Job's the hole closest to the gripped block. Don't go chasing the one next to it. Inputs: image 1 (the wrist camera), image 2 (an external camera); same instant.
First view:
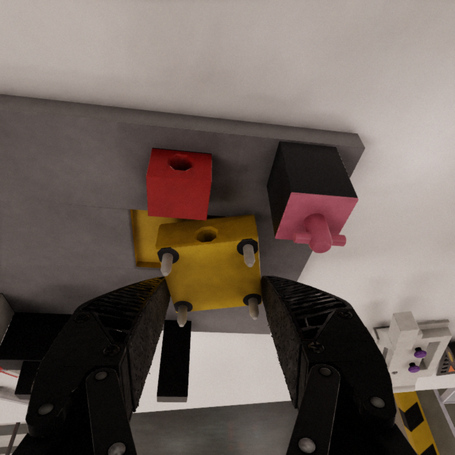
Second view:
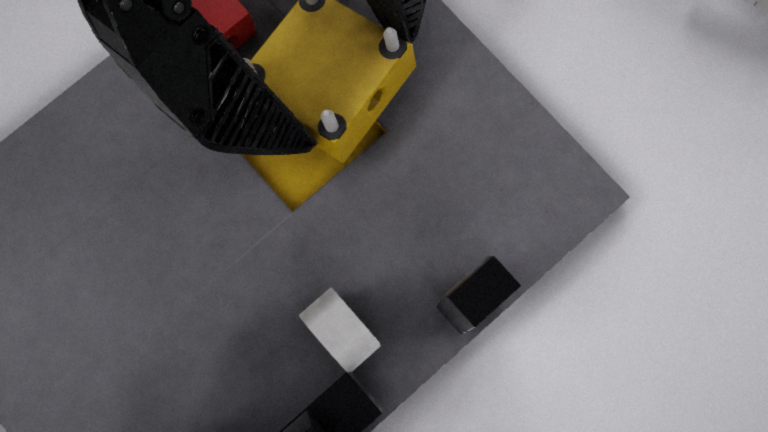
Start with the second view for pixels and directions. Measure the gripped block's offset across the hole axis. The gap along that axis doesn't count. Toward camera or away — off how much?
9.7 mm away from the camera.
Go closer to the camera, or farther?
Closer.
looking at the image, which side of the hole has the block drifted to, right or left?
right
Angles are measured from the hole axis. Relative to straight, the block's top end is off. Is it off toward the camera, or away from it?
away
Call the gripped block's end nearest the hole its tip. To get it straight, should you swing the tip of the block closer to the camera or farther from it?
farther
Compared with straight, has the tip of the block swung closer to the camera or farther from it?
closer
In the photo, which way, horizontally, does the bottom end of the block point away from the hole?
Right
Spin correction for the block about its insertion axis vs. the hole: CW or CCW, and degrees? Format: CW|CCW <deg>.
CW 13
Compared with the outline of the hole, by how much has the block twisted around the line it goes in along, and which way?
Anticlockwise, 13°.
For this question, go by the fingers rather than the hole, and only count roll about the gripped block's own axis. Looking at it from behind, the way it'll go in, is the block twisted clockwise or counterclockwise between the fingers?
counterclockwise
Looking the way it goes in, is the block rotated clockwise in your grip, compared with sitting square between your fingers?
No
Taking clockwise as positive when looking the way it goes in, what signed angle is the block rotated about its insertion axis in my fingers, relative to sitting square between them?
-7°
